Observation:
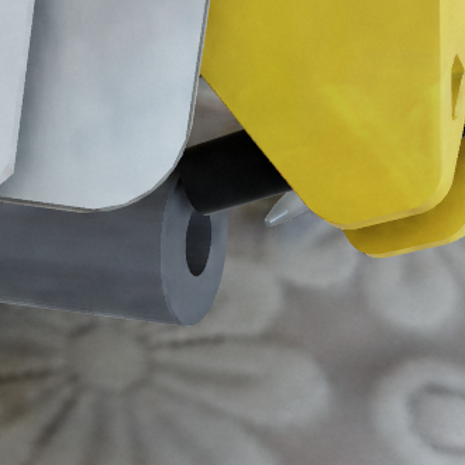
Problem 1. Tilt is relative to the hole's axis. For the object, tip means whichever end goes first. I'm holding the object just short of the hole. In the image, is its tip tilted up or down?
Down
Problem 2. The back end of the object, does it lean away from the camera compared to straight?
No
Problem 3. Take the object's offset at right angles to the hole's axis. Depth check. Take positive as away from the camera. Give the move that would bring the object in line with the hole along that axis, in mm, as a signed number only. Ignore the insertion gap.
+7.9
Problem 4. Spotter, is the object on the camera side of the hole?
Yes
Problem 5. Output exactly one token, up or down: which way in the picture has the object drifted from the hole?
up
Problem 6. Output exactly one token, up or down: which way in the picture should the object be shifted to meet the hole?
down
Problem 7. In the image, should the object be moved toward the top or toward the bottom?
Bottom
